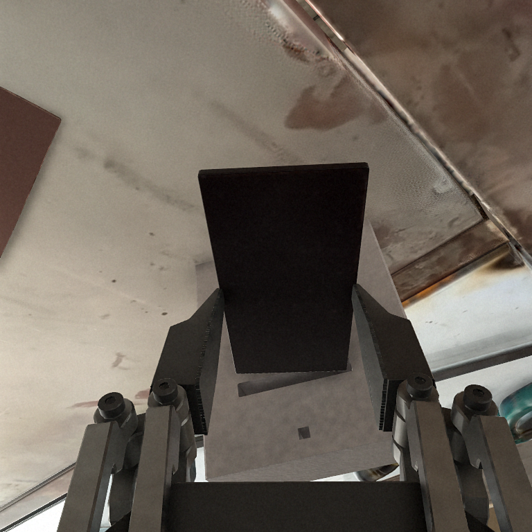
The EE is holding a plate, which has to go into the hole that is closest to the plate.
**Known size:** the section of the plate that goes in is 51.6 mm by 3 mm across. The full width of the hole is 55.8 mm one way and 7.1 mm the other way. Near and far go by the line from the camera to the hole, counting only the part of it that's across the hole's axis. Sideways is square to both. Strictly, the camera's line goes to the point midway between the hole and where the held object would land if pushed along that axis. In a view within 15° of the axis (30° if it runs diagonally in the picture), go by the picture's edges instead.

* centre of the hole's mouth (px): x=293, y=377
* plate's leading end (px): x=290, y=370
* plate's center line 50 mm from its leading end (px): x=287, y=299
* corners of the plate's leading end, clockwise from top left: x=236, y=369, x=345, y=365, x=346, y=371, x=235, y=374
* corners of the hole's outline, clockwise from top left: x=237, y=383, x=349, y=357, x=352, y=370, x=238, y=397
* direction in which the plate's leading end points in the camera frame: [0.06, 0.71, 0.70]
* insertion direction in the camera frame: [0.24, 0.59, 0.77]
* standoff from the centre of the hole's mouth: 7.3 mm
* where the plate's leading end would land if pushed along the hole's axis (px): x=293, y=376

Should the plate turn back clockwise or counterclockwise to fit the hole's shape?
counterclockwise

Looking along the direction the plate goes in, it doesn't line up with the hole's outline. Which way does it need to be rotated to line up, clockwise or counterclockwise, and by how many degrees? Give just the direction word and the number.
counterclockwise 7

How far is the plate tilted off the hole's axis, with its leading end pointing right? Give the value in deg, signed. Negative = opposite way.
-13

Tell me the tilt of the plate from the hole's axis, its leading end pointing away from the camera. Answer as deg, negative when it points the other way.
-4
